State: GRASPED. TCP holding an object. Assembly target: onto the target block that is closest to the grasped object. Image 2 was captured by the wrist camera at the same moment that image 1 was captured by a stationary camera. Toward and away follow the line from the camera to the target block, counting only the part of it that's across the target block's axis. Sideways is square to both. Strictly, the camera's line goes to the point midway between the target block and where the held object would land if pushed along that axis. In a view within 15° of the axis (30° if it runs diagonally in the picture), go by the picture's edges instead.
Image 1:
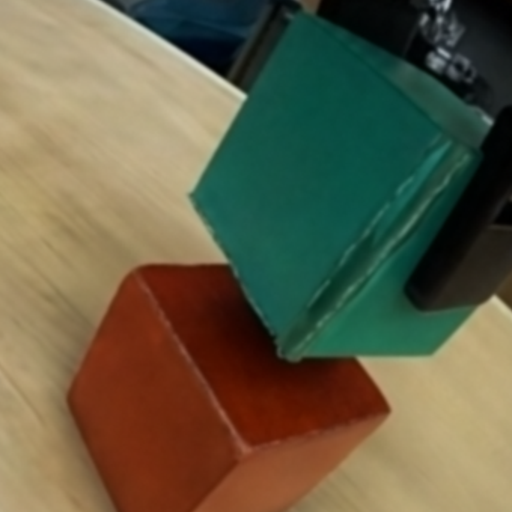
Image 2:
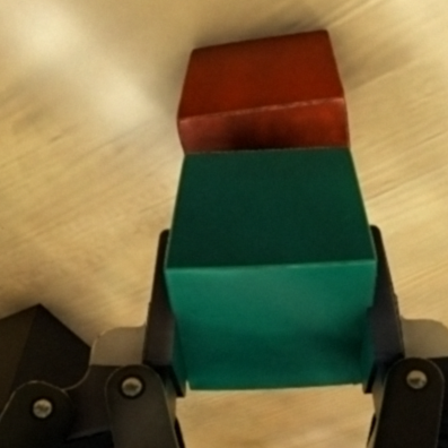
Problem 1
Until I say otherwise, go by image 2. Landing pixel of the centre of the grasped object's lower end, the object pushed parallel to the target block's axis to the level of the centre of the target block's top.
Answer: (270, 177)
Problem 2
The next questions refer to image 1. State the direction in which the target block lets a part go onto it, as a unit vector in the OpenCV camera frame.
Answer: [-0.37, 0.68, 0.63]
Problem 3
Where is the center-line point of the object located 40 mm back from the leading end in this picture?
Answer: (425, 121)
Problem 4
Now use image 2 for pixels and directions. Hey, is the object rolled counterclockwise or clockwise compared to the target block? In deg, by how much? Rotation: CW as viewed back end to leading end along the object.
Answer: Clockwise, 6°
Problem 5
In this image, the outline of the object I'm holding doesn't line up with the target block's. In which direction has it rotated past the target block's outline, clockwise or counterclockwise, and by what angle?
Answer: Clockwise, 6°.
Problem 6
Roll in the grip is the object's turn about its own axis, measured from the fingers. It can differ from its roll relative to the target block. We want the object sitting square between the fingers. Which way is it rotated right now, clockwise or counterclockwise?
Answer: Right now it's rotated counterclockwise, by 2°.
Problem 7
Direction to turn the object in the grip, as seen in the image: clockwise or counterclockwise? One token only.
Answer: clockwise
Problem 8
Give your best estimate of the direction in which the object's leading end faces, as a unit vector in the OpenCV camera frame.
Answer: [-0.03, -0.49, 0.87]
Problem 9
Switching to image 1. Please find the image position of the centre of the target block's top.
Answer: (270, 338)
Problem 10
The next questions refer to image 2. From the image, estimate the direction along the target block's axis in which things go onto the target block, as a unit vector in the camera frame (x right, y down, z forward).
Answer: [-0.02, -0.51, 0.86]
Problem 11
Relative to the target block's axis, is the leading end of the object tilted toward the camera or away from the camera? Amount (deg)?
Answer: Away, 1°
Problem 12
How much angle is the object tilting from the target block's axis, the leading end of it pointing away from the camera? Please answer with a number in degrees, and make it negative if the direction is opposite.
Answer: 1
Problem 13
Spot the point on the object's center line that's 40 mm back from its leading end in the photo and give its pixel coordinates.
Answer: (274, 322)
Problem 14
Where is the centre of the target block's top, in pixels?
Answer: (271, 178)
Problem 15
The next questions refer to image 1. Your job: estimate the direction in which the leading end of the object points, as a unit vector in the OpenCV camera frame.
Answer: [-0.39, 0.68, 0.62]
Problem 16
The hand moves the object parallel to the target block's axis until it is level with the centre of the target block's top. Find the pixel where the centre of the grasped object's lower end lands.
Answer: (270, 337)
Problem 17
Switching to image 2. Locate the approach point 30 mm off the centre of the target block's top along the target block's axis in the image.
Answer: (273, 245)
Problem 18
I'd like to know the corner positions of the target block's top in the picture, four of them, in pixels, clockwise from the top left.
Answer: (172, 120), (346, 96), (358, 227), (208, 245)
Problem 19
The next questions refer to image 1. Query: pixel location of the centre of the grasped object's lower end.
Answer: (312, 278)
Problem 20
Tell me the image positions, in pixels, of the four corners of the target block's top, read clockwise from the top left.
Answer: (128, 261), (285, 260), (398, 410), (244, 455)
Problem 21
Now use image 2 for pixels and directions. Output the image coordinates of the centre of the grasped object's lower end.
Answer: (271, 215)
